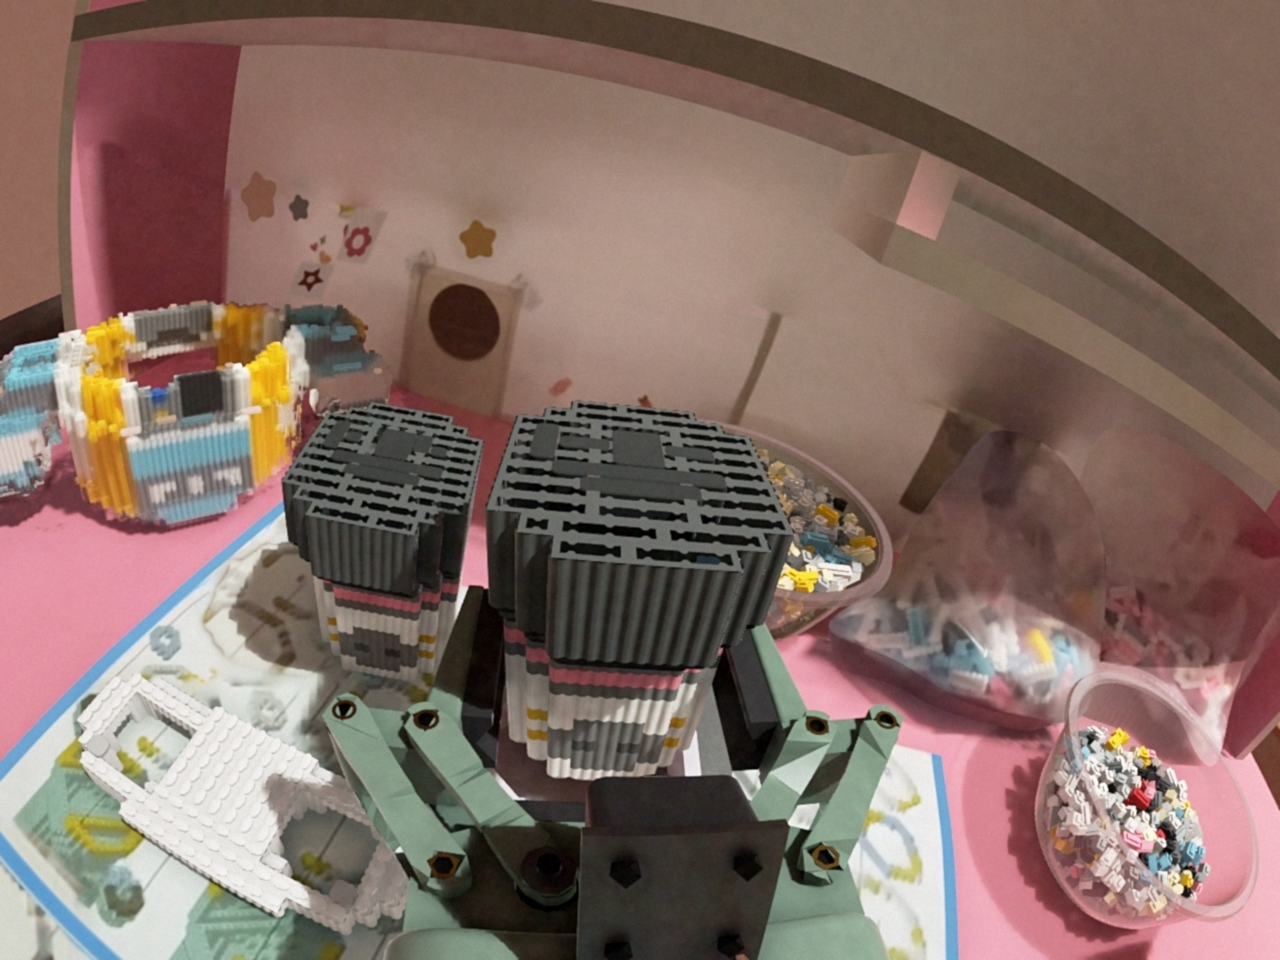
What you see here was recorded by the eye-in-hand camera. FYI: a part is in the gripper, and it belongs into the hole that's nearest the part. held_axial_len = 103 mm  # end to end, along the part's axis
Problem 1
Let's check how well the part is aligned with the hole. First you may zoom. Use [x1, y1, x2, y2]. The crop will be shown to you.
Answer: [250, 340, 790, 880]
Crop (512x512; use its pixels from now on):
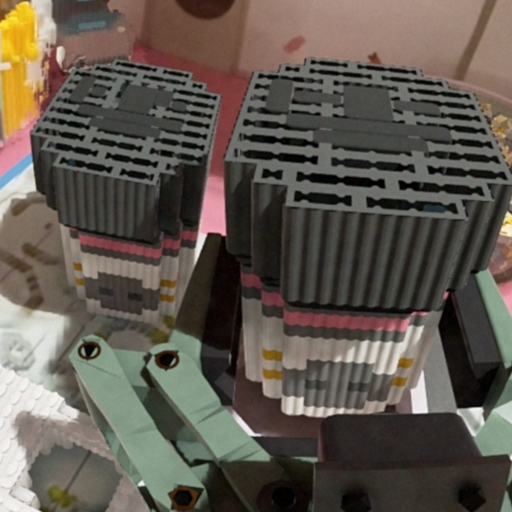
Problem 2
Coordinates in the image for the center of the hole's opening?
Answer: (325, 389)
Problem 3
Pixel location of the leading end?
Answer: (331, 360)
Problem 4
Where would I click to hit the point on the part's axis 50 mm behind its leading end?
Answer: (345, 258)
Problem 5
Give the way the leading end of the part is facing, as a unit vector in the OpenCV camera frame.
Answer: [-0.13, 0.88, 0.47]
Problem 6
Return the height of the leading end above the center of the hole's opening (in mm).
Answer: 7 mm
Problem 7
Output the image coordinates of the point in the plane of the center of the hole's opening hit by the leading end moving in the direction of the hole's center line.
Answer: (327, 370)
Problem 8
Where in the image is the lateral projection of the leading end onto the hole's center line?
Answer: (329, 379)
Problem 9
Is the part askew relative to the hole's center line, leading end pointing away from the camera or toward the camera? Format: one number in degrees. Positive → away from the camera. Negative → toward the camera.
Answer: -1
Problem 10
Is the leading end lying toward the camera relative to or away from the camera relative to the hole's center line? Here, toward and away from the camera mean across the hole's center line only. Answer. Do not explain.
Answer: away
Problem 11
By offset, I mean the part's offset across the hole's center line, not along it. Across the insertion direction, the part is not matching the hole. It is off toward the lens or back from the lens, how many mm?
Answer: Back from the lens, 8 mm.
